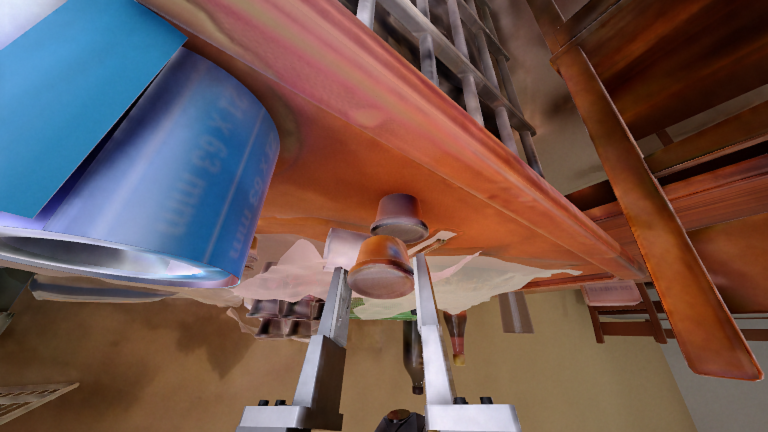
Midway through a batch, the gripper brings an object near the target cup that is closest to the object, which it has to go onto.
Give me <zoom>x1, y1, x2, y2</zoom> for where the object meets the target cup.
<zoom>290, 160, 470, 340</zoom>
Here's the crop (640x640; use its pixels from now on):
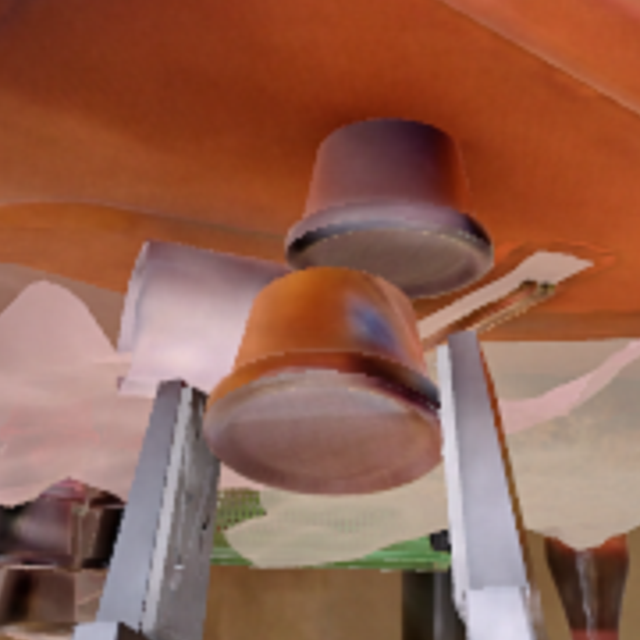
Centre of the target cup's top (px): [388, 266]
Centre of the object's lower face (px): [332, 315]
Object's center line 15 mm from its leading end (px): [330, 386]
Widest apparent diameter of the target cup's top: 208 px
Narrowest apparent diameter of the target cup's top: 79 px
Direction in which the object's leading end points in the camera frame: [0.03, -0.72, 0.69]
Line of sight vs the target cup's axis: 68.1 deg
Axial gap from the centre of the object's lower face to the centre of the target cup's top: 12.2 mm
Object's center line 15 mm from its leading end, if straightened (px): [330, 396]
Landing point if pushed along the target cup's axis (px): [334, 254]
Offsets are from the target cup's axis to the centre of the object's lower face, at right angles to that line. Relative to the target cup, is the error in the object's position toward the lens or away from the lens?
Toward the lens
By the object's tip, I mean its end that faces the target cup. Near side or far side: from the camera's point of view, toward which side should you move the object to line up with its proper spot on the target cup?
Far side
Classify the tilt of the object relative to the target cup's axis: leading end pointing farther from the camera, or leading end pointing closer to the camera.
Farther
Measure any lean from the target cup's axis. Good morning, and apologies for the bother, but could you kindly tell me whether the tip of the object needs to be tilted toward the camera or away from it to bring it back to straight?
Toward
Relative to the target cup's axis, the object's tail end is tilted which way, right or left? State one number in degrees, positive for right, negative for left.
0.5
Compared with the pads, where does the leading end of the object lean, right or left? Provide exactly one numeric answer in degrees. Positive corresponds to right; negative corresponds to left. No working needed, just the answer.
0.2
